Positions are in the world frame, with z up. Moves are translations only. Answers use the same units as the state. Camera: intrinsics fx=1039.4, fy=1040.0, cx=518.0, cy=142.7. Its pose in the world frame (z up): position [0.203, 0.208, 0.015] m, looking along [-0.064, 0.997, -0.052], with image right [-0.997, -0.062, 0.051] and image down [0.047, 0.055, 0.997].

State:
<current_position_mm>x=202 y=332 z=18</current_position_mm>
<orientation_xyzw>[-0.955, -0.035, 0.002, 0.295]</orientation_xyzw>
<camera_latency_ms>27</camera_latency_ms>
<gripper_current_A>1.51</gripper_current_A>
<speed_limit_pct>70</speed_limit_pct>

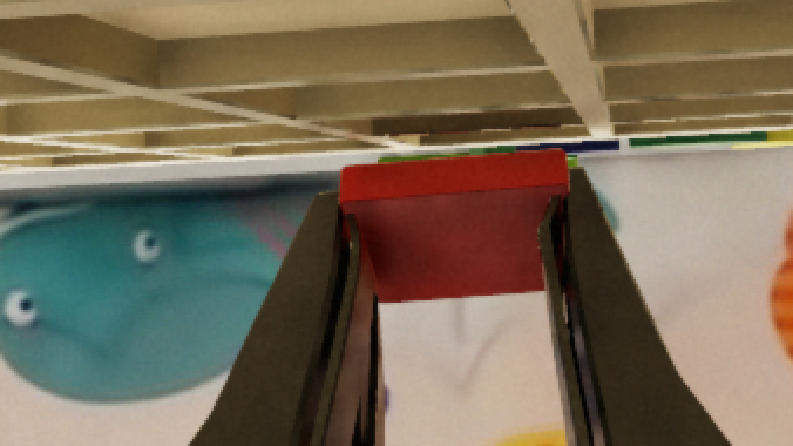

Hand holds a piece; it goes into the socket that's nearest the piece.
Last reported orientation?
[-0.955, -0.035, 0.002, 0.295]
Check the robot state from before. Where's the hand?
x=202 y=332 z=18
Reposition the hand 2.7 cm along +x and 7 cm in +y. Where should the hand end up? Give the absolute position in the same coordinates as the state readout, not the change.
x=229 y=402 z=18
